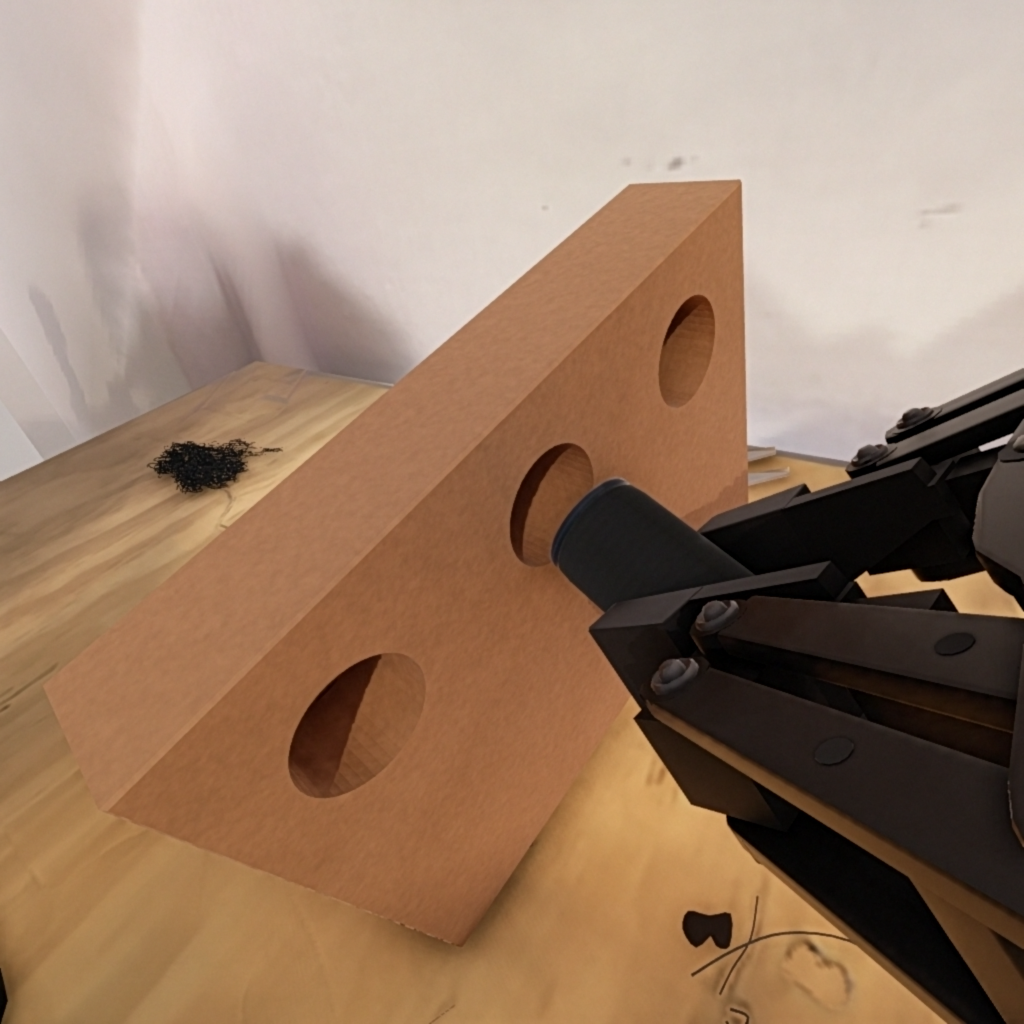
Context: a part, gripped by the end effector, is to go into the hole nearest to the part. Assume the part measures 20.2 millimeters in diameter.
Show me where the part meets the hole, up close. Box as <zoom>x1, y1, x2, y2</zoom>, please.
<zoom>480, 350, 770, 640</zoom>
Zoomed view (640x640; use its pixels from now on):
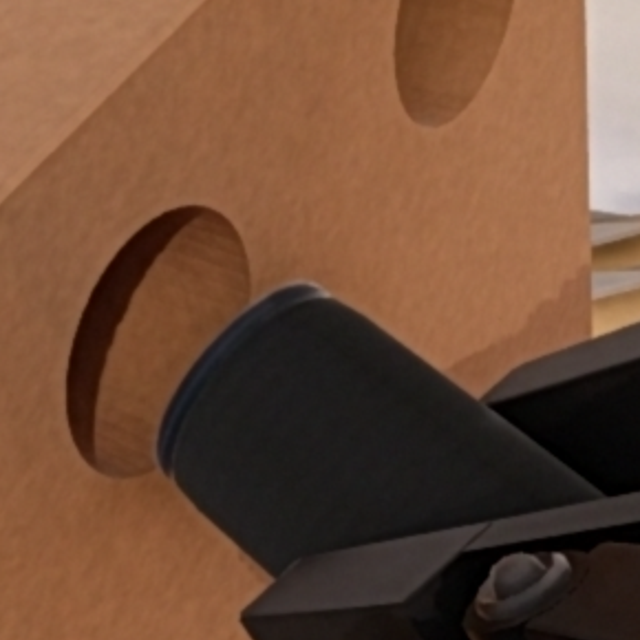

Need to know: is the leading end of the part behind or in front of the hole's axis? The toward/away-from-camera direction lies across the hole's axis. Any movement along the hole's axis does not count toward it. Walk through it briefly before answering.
Leading end at (238, 379), hole at (164, 345)
Gap along the axis ≈ 5.8 mm
Pushed straight in, it lands at (182, 356)
Its miss has a component of 21.2 px away from the viewer
Scale that way ≈ 6.73 px/mm
Offset = 21.2 / 6.73 = 3.2 mm
So: Behind

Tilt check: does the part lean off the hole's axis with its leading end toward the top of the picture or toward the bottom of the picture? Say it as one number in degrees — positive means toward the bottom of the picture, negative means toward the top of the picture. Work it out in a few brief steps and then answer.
Leading end at (238, 379)
10 mm back along its center line: (333, 456)
If it were straight, that would be at (345, 422)
The difference has a component of 37.0 px toward the bottom of the picture
At about 13.06 px/mm, that's 37.0 / 13.06 = 2.8 mm
Its back end leans asin(2.8 / 10) = 16° that way, so its leading end points toward the top of the picture
So: -16

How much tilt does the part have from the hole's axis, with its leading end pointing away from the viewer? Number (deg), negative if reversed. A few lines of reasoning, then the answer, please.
If it were straight, the part would be seen about 60° from end-on
It's seen about 70° from end-on
Its back end leans 70 - 60 = 10° away from the viewer, so its leading end points toward the viewer
So: -10

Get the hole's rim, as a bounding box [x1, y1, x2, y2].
[66, 205, 250, 478]

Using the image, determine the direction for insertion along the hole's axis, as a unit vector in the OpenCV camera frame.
[-0.72, -0.32, 0.61]

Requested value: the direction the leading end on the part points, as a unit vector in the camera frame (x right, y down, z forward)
[-0.67, -0.59, 0.45]
